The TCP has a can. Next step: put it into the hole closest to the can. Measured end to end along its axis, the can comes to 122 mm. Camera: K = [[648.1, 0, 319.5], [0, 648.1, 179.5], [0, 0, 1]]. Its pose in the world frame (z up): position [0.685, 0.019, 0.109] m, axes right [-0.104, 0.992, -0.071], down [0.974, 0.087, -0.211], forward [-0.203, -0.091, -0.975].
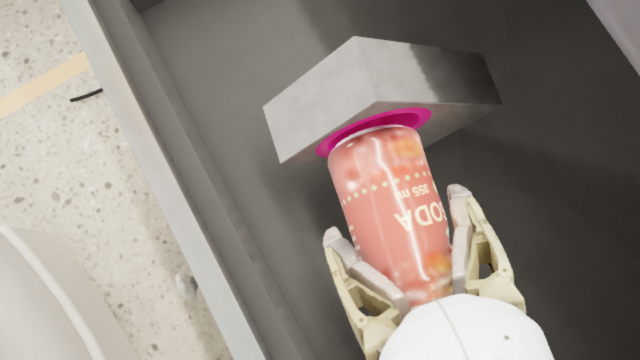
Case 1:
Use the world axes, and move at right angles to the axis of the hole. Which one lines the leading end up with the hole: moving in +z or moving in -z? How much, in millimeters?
Hard to tell from this view: somewhere between 4.0 mm +z and 14.0 mm +z. A closer look or another angle would help.
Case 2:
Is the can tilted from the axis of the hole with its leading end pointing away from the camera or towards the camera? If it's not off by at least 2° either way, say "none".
none
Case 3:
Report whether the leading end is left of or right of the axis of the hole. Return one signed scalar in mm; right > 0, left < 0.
-4.0
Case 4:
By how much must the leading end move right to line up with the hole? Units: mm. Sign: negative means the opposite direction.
4.0
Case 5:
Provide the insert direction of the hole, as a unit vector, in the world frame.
[-0.92, -0.40, 0.00]
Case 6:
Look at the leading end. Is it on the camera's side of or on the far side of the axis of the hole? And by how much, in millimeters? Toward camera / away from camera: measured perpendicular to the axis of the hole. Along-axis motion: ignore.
Hard to tell from this view: somewhere between 2.0 mm to the camera's side and 9.0 mm to the far side. A closer look or another angle would help.
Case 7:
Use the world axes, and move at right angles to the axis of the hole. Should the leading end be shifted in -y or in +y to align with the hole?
+y
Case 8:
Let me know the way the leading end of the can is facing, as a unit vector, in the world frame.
[-0.92, -0.40, 0.00]
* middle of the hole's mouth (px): (373, 133)
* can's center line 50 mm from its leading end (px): (392, 205)
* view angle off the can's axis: 75°
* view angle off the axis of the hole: 75°
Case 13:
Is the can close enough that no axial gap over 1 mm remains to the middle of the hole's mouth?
yes
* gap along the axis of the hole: 0.1 mm
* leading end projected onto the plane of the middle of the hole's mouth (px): (368, 137)
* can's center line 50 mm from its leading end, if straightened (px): (392, 204)
